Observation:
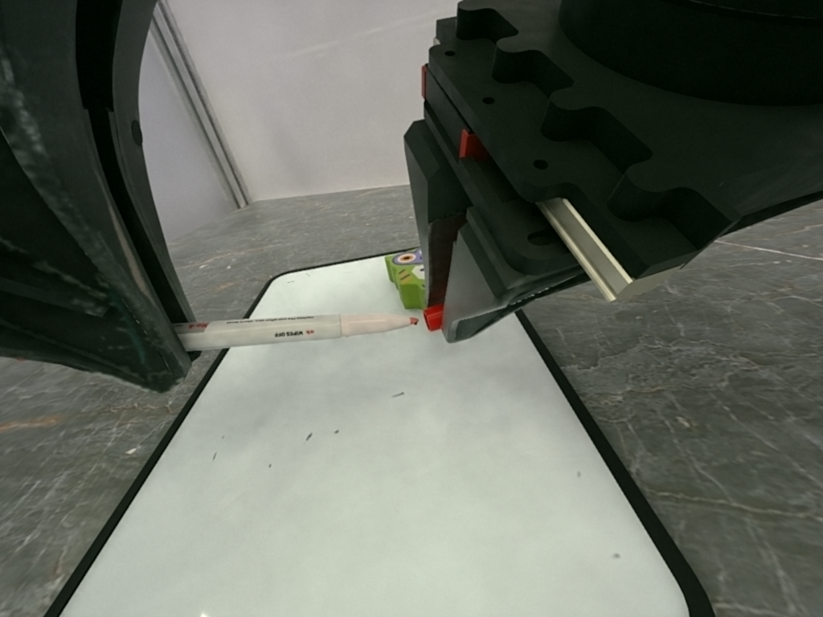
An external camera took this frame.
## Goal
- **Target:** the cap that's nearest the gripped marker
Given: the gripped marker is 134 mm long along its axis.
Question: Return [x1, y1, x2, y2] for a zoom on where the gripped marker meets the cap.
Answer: [340, 270, 450, 380]
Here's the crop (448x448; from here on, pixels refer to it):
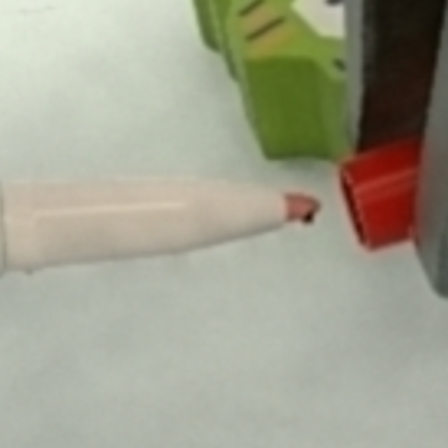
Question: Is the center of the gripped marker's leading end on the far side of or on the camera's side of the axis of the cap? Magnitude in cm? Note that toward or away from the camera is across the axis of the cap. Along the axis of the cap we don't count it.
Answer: Can't tell exactly from this view: somewhere between 0.80 cm to the camera's side and 0.20 cm to the far side. I'd look again from closer, or from another side.
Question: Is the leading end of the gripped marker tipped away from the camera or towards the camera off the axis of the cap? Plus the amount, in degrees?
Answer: Away, 9 degrees
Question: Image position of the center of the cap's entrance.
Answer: (352, 208)
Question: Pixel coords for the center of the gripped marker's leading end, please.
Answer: (320, 206)
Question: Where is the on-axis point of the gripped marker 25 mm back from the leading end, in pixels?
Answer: (80, 223)
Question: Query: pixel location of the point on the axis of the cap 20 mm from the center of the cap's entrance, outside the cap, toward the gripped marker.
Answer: (175, 262)
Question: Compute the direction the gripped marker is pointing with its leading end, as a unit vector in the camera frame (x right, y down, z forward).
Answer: [0.97, -0.06, 0.25]
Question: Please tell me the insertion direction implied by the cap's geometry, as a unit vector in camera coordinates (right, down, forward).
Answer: [0.95, -0.29, 0.11]
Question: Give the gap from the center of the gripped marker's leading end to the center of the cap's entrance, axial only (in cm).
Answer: 0.38 cm
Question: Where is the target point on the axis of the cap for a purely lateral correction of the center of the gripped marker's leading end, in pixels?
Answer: (319, 218)
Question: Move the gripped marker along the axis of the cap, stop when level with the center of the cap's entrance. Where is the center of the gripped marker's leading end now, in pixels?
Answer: (355, 196)
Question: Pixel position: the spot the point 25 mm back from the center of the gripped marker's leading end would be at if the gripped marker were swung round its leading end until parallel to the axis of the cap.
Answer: (89, 277)
